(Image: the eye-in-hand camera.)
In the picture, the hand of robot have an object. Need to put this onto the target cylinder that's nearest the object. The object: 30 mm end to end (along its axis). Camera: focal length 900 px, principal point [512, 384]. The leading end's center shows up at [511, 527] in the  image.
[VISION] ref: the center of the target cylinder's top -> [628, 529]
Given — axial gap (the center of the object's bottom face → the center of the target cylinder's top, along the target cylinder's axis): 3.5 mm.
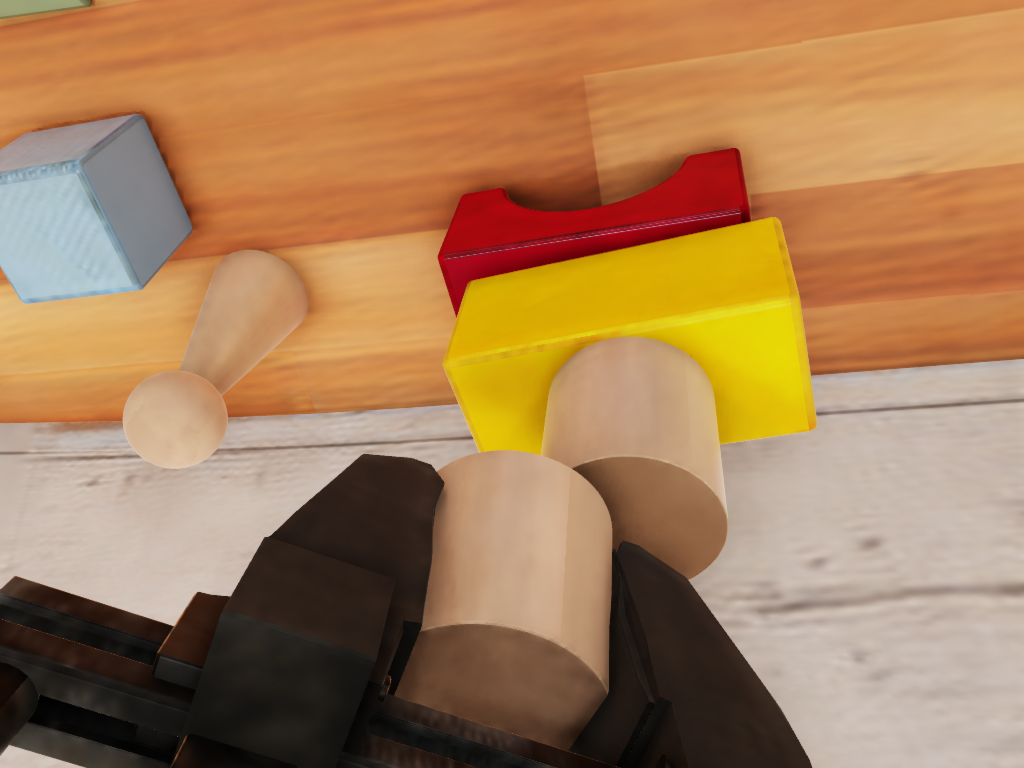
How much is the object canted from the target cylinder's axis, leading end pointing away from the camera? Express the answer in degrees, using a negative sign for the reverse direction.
3
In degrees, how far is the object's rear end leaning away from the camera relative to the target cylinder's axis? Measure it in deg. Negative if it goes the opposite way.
-3
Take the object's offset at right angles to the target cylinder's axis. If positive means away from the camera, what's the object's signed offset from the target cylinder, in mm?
-1.4 mm
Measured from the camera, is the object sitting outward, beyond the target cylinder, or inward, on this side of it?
Inward
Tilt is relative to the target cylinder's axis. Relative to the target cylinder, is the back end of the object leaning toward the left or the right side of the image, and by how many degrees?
Toward the right side, 2 degrees
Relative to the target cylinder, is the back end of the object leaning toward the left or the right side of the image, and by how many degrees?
Toward the right side, 2 degrees
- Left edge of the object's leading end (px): [413, 517]
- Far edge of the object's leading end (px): [508, 595]
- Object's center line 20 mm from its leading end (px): [496, 637]
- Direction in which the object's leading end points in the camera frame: [0.10, -0.56, 0.82]
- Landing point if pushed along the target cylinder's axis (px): [514, 509]
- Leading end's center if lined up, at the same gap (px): [628, 547]
